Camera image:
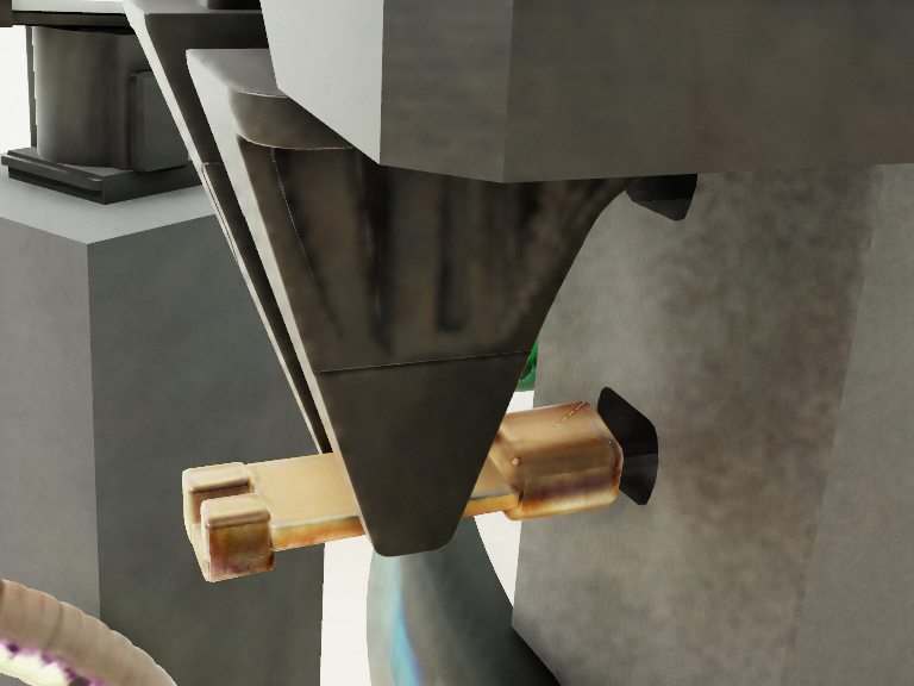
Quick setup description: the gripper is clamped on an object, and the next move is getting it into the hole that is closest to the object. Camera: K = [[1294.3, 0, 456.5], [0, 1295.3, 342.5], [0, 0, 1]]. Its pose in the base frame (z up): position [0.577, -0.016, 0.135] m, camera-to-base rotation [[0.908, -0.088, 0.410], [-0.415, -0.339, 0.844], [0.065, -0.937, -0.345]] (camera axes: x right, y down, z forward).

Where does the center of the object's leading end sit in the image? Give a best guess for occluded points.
(606, 450)

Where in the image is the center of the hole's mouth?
(625, 447)

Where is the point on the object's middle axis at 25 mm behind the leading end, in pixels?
(454, 474)

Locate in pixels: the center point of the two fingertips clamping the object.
(379, 513)

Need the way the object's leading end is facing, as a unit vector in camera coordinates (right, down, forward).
[0.93, -0.11, 0.34]

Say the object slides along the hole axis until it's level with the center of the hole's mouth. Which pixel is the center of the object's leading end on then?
(625, 448)

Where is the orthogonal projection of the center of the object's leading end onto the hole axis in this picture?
(606, 449)

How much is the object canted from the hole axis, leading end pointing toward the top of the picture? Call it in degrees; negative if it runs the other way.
+0.8

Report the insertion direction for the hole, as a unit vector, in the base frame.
[1.00, 0.00, 0.00]

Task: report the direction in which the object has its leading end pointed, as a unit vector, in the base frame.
[1.00, -0.07, 0.05]

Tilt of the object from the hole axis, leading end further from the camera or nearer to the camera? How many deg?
4.7° nearer

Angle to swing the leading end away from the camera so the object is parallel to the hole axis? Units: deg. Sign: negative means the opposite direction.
+4.7
